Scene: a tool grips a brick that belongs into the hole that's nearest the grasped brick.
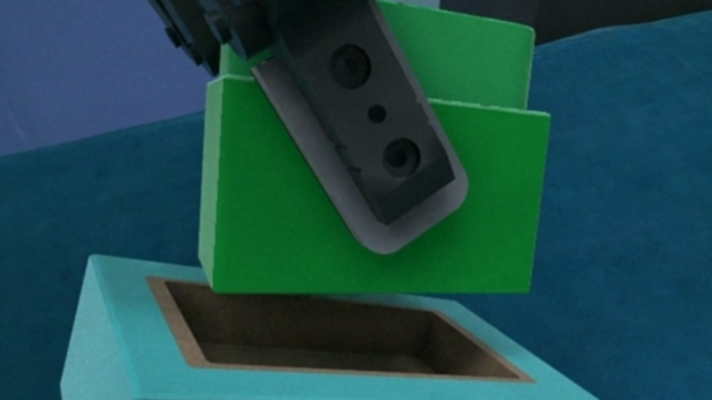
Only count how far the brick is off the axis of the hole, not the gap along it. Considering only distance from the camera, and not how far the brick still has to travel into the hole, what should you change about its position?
Move it closer to the camera
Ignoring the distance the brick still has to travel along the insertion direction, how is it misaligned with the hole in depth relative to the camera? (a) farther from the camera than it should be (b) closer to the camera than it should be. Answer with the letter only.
a
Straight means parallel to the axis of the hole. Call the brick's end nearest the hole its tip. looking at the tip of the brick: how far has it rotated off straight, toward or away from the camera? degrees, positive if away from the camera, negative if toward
-2°
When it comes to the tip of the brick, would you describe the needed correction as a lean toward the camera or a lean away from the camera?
Away
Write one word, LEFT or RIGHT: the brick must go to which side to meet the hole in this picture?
RIGHT
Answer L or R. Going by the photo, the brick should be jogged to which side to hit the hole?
R
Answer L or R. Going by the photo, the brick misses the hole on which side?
L
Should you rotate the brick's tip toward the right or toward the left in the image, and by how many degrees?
Toward the left, 12°
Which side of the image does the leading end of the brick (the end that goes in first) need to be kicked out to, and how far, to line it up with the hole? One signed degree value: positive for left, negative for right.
12°
